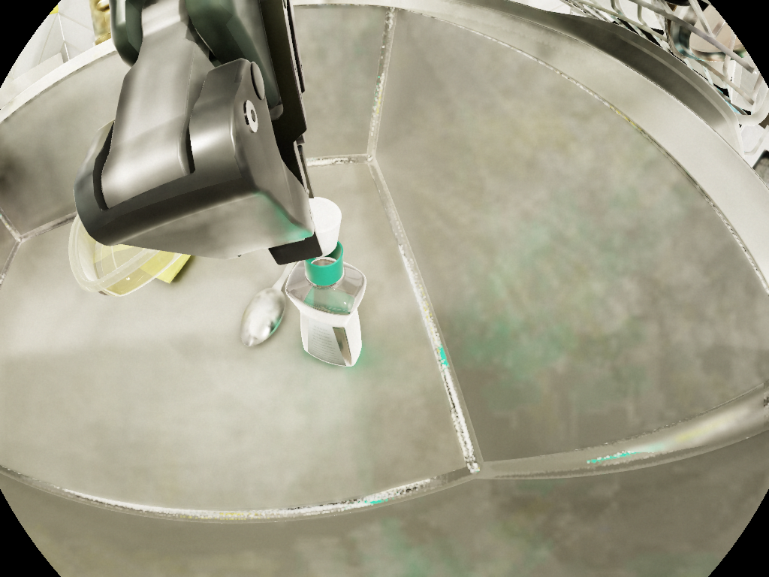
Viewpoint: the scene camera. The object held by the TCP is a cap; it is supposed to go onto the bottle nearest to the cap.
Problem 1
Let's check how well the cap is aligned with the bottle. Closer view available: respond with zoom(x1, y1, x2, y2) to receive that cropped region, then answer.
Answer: zoom(260, 200, 360, 300)
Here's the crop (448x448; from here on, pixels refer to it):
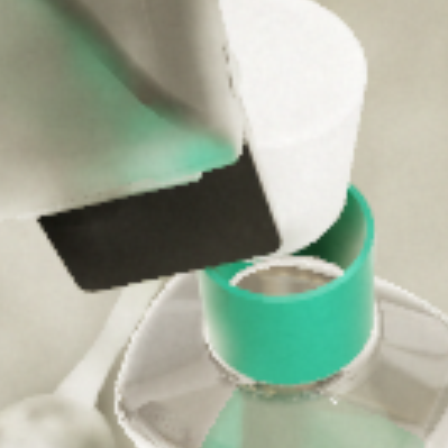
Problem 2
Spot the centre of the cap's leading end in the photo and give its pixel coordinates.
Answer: (241, 177)
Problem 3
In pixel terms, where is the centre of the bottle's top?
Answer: (282, 229)
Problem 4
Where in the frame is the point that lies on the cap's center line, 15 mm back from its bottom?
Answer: (250, 80)
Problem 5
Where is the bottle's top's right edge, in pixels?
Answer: (374, 220)
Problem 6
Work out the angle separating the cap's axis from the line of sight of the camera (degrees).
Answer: 41 deg
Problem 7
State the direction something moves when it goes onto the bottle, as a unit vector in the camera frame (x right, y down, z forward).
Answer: [-0.11, 0.55, 0.83]
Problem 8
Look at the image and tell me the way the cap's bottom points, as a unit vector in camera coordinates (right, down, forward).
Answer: [-0.24, 0.53, 0.82]
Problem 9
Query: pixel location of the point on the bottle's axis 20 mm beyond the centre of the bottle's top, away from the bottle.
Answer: (273, 96)
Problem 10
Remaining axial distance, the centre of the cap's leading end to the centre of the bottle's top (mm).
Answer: 4 mm
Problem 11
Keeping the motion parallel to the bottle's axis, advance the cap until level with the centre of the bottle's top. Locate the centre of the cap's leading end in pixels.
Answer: (244, 200)
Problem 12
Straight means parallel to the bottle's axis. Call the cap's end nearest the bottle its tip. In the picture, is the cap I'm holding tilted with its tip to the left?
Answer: Yes
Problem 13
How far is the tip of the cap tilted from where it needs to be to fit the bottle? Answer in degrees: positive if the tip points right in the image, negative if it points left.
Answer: -7°
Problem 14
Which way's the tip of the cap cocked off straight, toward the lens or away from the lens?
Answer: Away
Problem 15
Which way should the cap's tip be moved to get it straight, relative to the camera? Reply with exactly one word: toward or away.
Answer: toward
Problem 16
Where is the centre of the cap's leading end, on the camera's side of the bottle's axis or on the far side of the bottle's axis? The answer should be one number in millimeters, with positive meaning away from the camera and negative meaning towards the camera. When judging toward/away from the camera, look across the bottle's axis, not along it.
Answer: 5
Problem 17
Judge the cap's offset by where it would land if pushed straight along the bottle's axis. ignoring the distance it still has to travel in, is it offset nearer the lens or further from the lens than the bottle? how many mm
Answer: further from the lens, 5 mm
